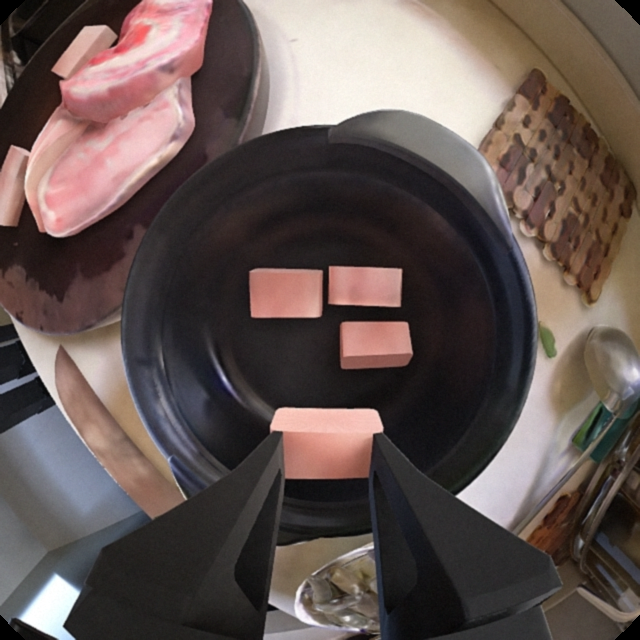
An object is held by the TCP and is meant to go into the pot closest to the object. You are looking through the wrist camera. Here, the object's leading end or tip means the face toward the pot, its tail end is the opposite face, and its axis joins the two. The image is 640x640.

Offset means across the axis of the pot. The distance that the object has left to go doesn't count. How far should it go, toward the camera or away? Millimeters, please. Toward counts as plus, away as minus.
+27 mm

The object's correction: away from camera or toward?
Toward the camera.

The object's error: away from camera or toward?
Away from the camera.

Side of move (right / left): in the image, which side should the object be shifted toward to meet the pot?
Left
